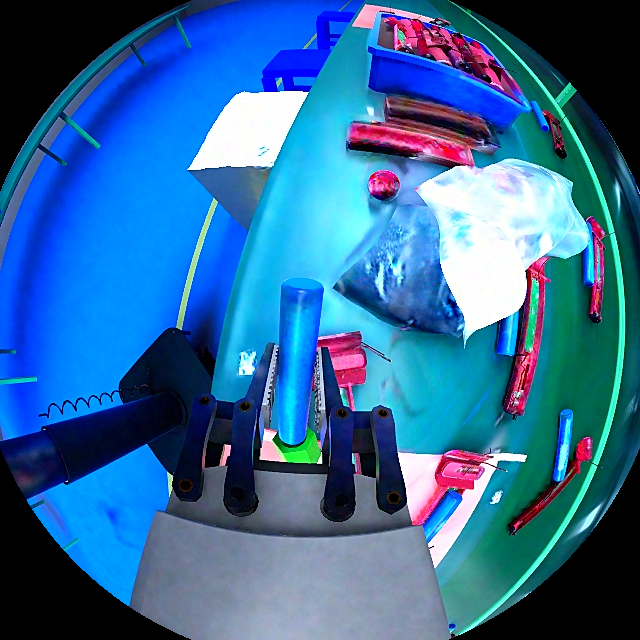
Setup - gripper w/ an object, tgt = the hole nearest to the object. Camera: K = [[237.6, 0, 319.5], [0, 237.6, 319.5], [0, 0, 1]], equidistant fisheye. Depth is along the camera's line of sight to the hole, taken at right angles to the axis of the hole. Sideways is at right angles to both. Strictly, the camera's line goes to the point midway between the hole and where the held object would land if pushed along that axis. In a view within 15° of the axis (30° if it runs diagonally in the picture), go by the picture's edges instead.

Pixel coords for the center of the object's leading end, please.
[292, 434]
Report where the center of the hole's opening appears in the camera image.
[293, 436]
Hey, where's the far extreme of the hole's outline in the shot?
[289, 427]
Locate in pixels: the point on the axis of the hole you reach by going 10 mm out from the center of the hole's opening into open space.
[290, 430]
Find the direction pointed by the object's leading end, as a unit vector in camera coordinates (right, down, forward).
[-0.11, 0.88, 0.46]
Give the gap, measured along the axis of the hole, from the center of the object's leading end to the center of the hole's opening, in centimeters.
0.37
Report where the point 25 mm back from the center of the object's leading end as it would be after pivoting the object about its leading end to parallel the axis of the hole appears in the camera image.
[286, 417]
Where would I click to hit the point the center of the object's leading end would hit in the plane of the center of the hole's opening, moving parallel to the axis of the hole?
[293, 437]
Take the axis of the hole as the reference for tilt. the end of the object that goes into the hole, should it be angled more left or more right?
right
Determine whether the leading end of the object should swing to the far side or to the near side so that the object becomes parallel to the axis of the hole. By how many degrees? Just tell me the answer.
5.7° to the near side
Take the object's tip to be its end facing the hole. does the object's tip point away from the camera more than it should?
yes
